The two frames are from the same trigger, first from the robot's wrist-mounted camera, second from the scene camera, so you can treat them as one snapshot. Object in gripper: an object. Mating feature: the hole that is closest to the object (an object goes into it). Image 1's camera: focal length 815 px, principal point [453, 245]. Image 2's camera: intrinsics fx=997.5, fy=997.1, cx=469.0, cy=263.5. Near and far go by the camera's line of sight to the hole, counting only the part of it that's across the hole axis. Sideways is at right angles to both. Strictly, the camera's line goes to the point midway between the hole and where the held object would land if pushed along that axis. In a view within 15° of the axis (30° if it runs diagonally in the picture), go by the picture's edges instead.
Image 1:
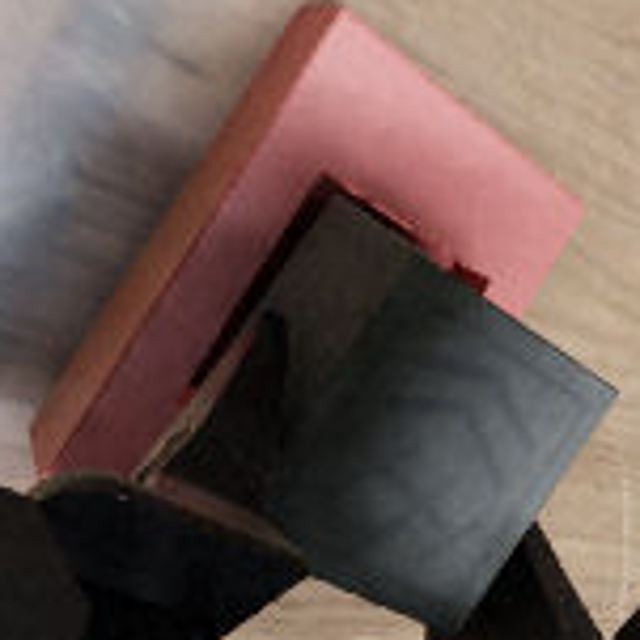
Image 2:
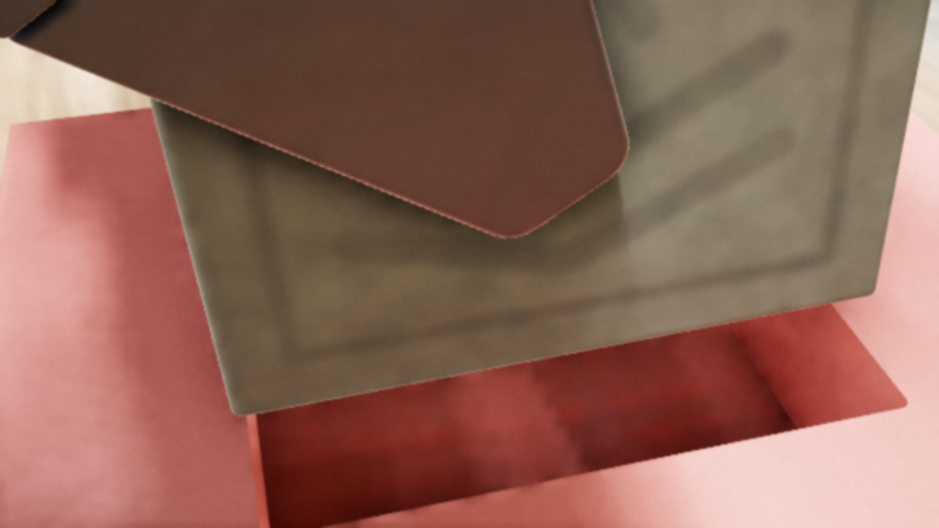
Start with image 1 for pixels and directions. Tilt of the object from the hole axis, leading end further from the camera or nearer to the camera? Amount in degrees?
7° further
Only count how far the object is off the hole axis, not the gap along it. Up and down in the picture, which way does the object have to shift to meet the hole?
Up
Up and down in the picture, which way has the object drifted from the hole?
Down
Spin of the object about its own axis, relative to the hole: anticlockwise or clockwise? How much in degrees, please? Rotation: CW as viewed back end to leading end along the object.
2° clockwise
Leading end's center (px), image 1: [353, 354]
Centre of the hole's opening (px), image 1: [347, 336]
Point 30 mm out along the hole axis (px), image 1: [405, 386]
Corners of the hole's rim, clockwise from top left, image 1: [323, 167], [492, 280], [369, 482], [174, 404]
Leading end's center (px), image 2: [497, 207]
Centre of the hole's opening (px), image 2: [516, 266]
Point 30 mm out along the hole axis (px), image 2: [530, 11]
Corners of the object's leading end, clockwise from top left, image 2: [225, 143], [658, 76], [878, 298], [233, 423]
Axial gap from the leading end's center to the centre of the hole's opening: 8 mm
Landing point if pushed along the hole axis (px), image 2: [495, 264]
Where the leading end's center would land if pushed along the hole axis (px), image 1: [340, 343]
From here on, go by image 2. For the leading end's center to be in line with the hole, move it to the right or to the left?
Right
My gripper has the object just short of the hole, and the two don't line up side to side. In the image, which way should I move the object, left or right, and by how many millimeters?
Right, 2 mm
